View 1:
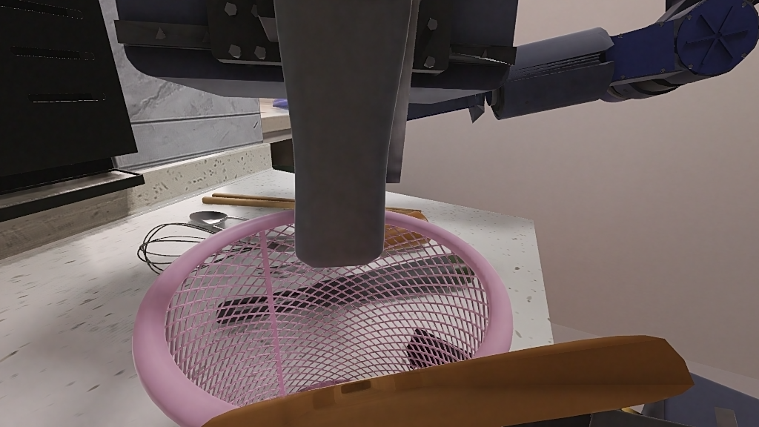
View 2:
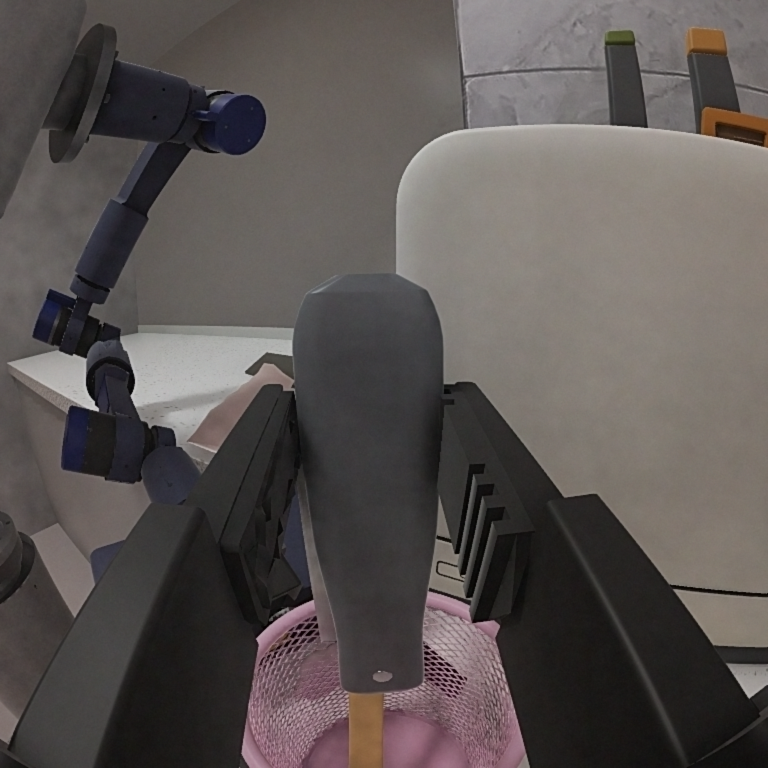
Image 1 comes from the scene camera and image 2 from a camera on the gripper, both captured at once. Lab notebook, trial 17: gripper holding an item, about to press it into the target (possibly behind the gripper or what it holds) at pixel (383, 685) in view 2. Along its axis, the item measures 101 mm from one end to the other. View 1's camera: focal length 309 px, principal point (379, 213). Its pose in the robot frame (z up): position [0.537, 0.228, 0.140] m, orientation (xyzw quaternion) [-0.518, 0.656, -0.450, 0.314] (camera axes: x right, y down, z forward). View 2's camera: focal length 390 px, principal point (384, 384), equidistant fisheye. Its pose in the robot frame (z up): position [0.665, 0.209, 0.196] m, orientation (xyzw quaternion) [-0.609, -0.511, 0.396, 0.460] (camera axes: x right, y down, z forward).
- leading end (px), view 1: (339, 258)
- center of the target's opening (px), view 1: (337, 266)
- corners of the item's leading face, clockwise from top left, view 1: (303, 251), (372, 248), (377, 266), (301, 270)
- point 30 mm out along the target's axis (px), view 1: (337, 152)
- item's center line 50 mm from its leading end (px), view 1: (343, 38)
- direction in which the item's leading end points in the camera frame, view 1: [-0.07, 0.89, 0.45]
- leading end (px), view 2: (382, 683)
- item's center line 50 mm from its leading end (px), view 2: (375, 544)
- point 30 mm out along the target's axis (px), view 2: (381, 622)
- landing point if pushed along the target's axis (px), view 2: (382, 687)
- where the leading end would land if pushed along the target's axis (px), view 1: (339, 265)
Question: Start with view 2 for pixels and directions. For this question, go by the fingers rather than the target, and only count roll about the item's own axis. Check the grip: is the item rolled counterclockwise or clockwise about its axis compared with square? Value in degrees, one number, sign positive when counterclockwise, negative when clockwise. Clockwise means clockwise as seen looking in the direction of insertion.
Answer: 1
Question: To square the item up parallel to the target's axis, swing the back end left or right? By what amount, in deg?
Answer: right, 1 degree
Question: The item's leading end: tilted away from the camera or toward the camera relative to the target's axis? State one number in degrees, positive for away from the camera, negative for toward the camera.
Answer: -3
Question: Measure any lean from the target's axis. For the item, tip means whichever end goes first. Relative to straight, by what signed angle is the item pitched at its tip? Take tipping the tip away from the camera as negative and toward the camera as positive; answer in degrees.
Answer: +3°
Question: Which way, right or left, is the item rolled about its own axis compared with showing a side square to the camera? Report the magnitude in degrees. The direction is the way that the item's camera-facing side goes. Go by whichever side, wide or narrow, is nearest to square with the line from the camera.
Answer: right, 2 degrees
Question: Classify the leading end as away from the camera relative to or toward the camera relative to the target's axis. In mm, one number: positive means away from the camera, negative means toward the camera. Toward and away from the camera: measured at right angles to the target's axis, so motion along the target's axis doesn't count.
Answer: -0.5
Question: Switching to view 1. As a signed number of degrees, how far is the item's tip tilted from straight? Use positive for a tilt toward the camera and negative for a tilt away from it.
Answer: -3°
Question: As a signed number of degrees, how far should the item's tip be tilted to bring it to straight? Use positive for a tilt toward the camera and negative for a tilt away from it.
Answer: +3°
